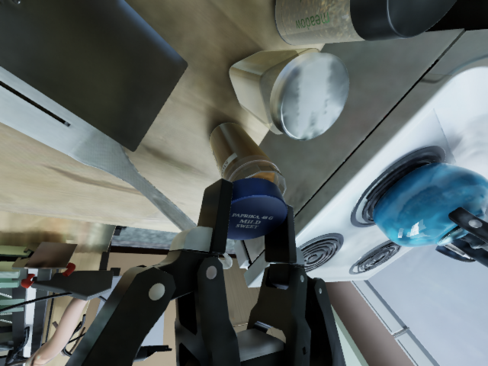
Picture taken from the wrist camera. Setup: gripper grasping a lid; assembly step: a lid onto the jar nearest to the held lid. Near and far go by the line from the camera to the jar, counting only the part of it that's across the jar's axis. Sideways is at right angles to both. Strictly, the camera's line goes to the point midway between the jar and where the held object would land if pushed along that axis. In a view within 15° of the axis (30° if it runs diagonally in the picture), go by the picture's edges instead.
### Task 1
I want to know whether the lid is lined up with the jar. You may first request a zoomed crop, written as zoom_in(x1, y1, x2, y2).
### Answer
zoom_in(120, 120, 290, 290)
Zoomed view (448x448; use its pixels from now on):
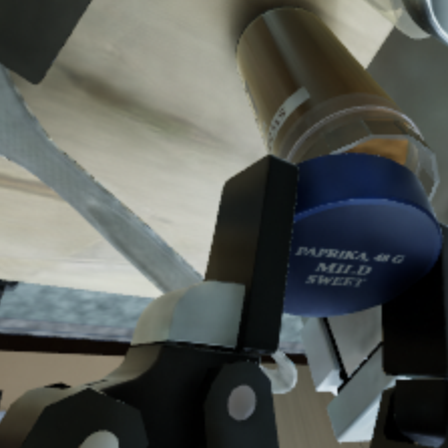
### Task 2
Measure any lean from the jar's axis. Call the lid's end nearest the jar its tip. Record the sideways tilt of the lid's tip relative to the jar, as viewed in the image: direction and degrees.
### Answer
Right, 9°
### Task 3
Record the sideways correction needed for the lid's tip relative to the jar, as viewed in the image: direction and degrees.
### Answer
Left, 9°
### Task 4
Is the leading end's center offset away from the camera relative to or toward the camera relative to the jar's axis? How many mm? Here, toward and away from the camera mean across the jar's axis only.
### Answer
5.3 mm toward
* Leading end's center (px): [334, 223]
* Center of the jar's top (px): [370, 198]
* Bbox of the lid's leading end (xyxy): [238, 152, 426, 277]
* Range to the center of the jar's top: 12.5 cm
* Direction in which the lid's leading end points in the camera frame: [-0.17, -0.68, 0.72]
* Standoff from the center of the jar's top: 6.9 mm
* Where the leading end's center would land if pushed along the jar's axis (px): [326, 205]
